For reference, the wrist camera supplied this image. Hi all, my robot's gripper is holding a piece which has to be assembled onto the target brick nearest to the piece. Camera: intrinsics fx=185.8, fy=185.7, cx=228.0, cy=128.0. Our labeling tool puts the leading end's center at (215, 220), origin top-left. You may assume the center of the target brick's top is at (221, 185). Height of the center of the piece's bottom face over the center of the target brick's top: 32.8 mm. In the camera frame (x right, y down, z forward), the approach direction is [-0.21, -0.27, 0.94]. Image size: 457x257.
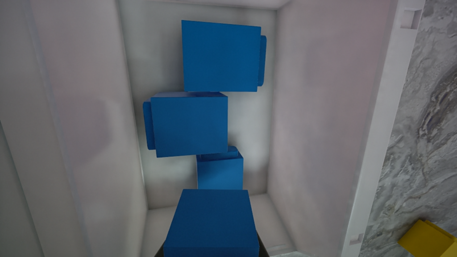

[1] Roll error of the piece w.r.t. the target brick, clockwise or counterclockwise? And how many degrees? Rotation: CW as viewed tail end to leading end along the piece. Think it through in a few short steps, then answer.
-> Across its leading end, its midline runs from (184, 220) to (245, 221)
Matched to the target brick, that would run from (184, 221) to (245, 220)
So it's rolled about 2° clockwise
Answer: Clockwise, 2 degrees

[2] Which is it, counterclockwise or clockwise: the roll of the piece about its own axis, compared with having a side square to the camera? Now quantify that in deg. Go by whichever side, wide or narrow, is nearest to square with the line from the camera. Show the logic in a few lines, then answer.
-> Across its leading end, its midline runs from (184, 220) to (245, 221)
Square to the camera, that would run from (184, 219) to (245, 222)
So it's rolled about 2° counterclockwise
Answer: Counterclockwise, 2 degrees

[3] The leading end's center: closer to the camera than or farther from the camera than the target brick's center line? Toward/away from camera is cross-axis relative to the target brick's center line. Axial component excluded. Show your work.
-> Leading end at (215, 220), target brick at (221, 185)
Gap along the axis ≈ 32.8 mm
Pushed straight on, it lands at (208, 185)
Its miss has a component of 3.2 px closer to the camera
Scale that way ≈ 1.24 px/mm
Offset = 3.2 / 1.24 = 2.6 mm
Answer: Closer

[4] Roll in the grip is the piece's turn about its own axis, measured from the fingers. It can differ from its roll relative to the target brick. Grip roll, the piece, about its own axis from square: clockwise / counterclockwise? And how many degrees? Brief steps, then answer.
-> Across its leading end, its midline runs from (184, 220) to (245, 221)
Square in the fingers, that would run from (184, 221) to (245, 220)
So it's rolled about 2° clockwise
Answer: Clockwise, 2 degrees
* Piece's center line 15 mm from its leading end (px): (213, 246)
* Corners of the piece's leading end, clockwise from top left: (183, 188), (247, 189), (243, 249), (185, 249)
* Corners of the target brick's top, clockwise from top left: (196, 162), (244, 157), (242, 205), (198, 211)
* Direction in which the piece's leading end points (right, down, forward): [-0.03, -0.29, 0.96]
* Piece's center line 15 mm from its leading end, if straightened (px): (219, 245)
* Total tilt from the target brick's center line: 11 degrees
